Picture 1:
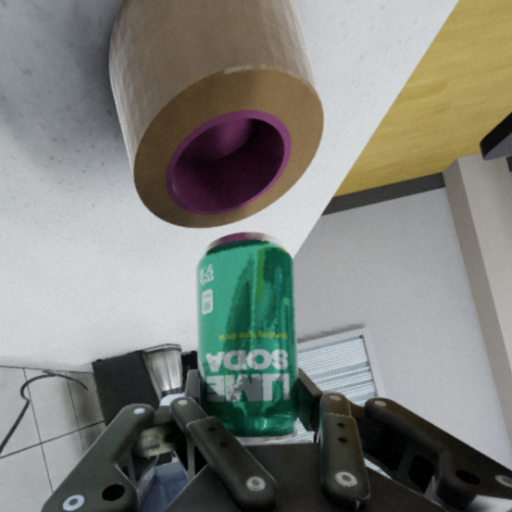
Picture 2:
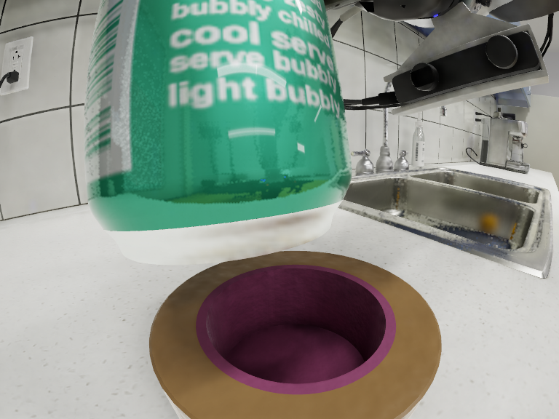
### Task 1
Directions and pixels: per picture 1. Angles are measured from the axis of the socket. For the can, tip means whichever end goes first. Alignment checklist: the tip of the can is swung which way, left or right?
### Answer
right
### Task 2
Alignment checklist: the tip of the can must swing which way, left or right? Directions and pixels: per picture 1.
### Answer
left
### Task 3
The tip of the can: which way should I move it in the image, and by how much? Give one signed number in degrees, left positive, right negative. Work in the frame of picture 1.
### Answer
11.3°
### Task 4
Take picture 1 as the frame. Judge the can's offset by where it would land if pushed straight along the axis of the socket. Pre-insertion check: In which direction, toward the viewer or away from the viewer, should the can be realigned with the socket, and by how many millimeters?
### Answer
Toward the viewer, 21.8 mm
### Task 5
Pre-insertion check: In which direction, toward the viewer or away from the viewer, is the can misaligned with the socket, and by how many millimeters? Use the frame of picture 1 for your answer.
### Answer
Away from the viewer, 21.8 mm
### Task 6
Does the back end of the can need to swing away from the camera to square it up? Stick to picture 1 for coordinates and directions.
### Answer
Yes
